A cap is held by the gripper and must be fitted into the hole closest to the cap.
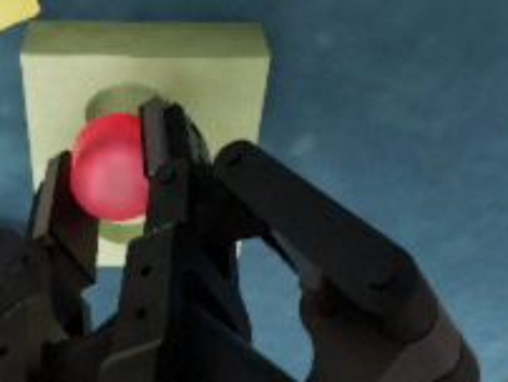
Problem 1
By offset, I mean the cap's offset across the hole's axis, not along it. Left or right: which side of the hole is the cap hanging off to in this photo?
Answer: left
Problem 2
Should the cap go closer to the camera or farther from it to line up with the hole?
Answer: Farther
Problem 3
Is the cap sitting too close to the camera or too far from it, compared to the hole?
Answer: Too close
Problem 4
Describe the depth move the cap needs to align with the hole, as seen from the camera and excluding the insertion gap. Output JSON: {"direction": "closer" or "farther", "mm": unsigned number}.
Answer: {"direction": "farther", "mm": 2.4}
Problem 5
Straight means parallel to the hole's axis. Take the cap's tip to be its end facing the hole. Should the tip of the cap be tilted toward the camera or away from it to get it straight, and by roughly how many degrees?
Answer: Toward the camera, 13.5°
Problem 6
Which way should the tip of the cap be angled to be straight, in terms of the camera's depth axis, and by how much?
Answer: Toward the camera, 13.5°
